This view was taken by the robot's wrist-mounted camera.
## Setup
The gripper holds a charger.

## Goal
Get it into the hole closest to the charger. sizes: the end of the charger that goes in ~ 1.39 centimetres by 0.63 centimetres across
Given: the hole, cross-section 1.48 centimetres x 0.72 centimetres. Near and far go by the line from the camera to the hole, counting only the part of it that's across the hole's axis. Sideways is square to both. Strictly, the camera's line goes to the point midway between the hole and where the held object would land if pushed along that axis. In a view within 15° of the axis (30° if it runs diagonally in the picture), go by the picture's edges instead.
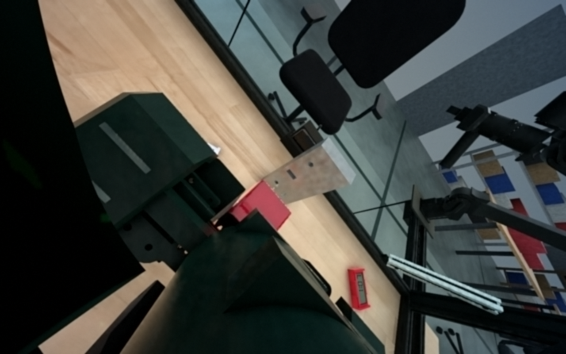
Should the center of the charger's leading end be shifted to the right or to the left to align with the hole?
Left
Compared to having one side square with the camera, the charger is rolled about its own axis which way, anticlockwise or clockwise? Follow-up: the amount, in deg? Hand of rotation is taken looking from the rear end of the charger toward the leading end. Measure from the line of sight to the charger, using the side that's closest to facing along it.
Unclear from this view: somewhere between 30° clockwise and 3° anticlockwise. A closer look or another angle would help.
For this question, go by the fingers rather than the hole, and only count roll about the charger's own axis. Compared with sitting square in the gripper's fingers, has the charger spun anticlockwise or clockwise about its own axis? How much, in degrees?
Can't tell exactly from this view: somewhere between 28° clockwise and 5° anticlockwise. A closer look or another angle would help.
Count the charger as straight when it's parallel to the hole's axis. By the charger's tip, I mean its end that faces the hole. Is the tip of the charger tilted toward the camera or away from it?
toward
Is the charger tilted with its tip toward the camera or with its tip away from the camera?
It's tilted 6° with its tip toward the camera.
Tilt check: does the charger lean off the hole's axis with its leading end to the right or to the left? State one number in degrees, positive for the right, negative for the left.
2
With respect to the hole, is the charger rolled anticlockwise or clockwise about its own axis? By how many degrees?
Hard to tell from this view: probably between 13° clockwise and 20° anticlockwise. A closer look or another angle would help.
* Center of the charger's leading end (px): (281, 189)
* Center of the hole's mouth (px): (291, 174)
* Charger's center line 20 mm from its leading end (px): (270, 200)
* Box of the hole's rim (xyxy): [286, 169, 296, 179]
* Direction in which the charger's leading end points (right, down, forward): [0.59, -0.60, 0.54]
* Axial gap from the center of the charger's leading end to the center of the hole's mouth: 2.9 cm
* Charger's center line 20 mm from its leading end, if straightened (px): (271, 200)
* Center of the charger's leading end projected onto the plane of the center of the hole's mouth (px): (293, 174)
